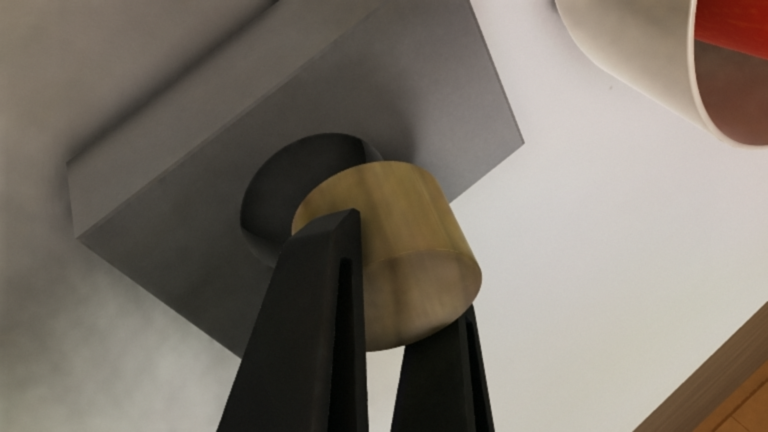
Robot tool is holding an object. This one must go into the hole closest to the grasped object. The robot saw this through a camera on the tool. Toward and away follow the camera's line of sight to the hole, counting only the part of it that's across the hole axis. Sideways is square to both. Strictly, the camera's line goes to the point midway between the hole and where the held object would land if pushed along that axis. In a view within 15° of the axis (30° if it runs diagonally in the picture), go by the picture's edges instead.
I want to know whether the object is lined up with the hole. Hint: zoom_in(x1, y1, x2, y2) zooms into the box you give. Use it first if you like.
zoom_in(190, 0, 580, 390)
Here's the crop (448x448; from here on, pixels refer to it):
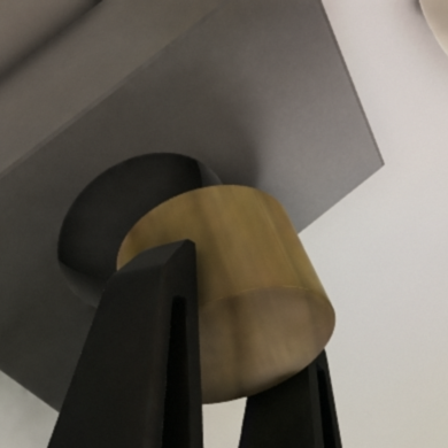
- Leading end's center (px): (205, 250)
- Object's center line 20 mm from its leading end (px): (239, 344)
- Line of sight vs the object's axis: 51°
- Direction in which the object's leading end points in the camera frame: [-0.28, -0.73, 0.62]
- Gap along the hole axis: 12 mm
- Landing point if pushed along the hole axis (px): (177, 217)

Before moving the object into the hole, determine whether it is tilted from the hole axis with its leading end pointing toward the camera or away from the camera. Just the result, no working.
Toward

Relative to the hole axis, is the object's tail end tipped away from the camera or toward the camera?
Away

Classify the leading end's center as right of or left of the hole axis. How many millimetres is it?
Right, 7 mm

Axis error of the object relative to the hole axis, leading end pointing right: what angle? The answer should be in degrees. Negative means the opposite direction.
15
